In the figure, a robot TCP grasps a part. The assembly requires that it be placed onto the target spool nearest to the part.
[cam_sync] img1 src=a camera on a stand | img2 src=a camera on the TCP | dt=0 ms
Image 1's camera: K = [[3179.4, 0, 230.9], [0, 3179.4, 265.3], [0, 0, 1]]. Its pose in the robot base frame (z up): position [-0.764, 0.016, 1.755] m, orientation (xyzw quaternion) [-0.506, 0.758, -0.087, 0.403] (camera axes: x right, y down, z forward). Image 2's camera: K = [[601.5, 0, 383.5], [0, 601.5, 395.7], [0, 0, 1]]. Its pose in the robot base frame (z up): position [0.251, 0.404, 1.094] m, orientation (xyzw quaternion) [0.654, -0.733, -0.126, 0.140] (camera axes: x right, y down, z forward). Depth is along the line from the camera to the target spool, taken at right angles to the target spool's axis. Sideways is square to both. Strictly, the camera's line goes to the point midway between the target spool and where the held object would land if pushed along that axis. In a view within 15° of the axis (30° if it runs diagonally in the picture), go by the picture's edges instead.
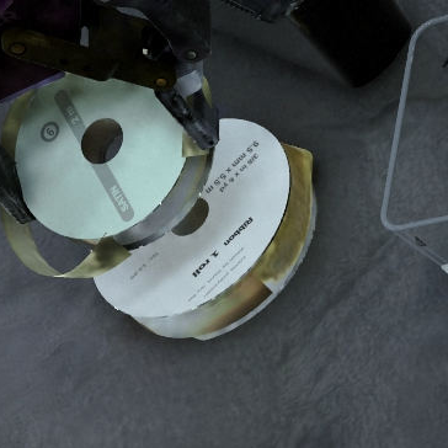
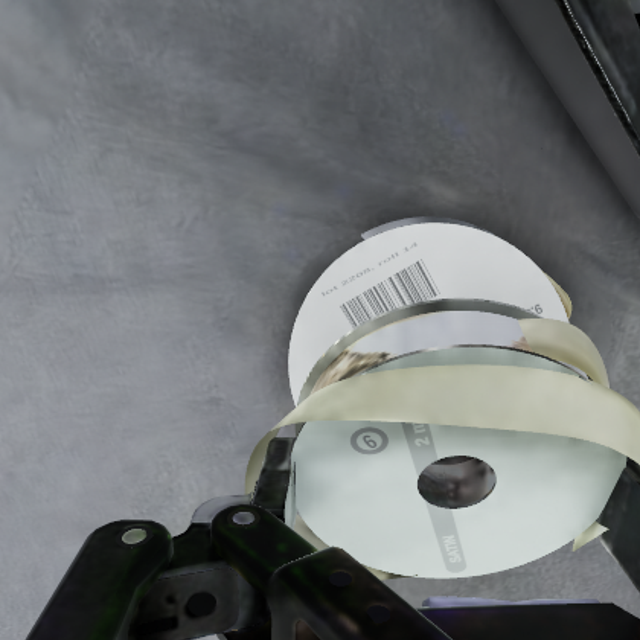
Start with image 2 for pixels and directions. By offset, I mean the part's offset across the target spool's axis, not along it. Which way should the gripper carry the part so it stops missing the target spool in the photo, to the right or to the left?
It should carry it to the right.
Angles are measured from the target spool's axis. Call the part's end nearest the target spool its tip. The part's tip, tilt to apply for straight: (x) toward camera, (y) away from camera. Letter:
y
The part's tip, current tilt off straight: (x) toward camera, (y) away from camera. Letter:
x
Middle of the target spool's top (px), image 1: [187, 216]
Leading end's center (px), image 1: [126, 155]
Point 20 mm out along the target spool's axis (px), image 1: [162, 189]
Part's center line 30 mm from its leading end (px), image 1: [88, 133]
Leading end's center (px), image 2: [447, 429]
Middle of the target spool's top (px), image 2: [431, 372]
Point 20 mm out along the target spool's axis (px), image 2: [438, 393]
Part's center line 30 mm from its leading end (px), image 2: [461, 515]
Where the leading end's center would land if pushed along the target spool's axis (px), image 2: [429, 373]
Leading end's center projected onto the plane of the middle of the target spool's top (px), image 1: [186, 217]
